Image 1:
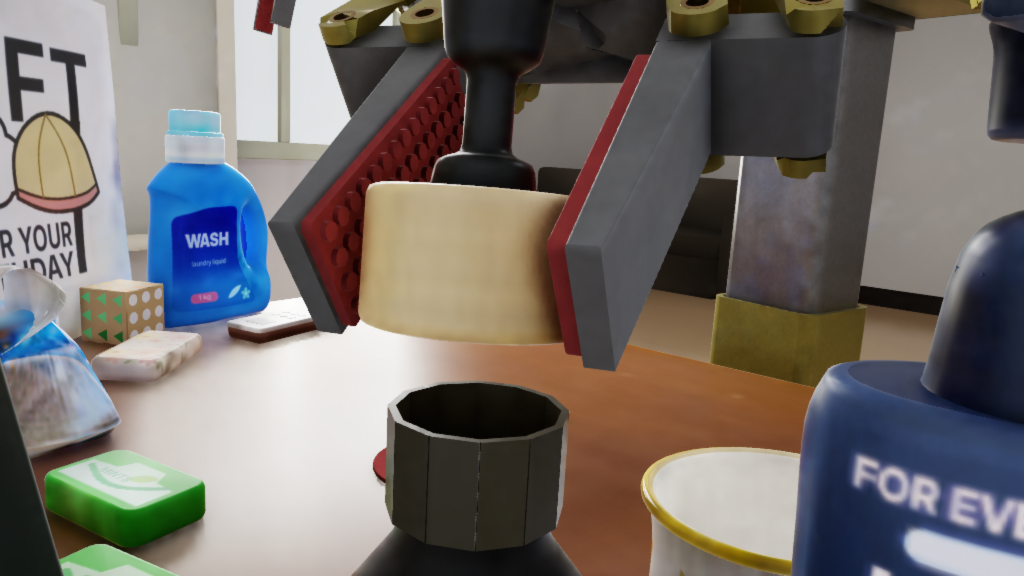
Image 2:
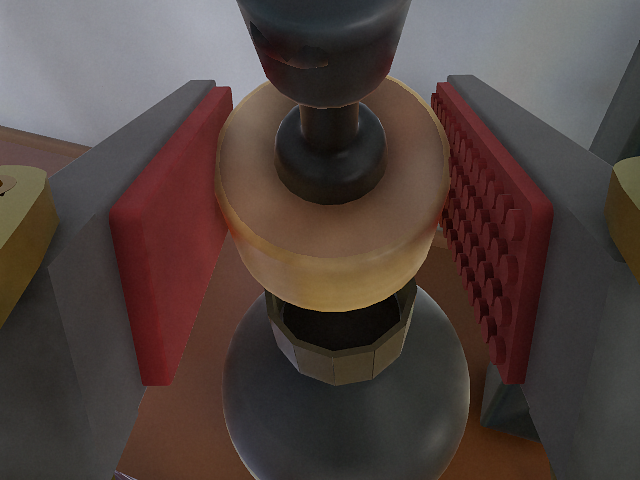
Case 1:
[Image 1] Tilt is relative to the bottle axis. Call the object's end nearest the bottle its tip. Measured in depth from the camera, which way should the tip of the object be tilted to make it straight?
Away from the camera
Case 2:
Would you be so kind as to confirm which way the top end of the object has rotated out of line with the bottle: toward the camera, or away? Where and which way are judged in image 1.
Away
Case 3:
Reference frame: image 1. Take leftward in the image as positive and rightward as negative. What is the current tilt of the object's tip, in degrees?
2°
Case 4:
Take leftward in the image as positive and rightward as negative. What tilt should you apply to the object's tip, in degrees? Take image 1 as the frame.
-2°
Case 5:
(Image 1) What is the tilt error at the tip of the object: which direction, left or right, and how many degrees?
Left, 2°
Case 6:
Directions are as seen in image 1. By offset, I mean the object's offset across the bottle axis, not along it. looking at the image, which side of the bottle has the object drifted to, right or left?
left
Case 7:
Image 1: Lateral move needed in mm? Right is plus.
1.7 mm
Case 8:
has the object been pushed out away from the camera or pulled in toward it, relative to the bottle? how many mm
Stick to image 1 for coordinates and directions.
pulled in toward the camera, 5.6 mm
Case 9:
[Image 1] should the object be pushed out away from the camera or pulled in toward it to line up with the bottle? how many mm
pushed out away from the camera, 5.6 mm
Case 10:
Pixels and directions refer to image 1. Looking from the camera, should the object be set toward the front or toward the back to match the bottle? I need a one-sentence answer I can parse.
It should be set toward the back.
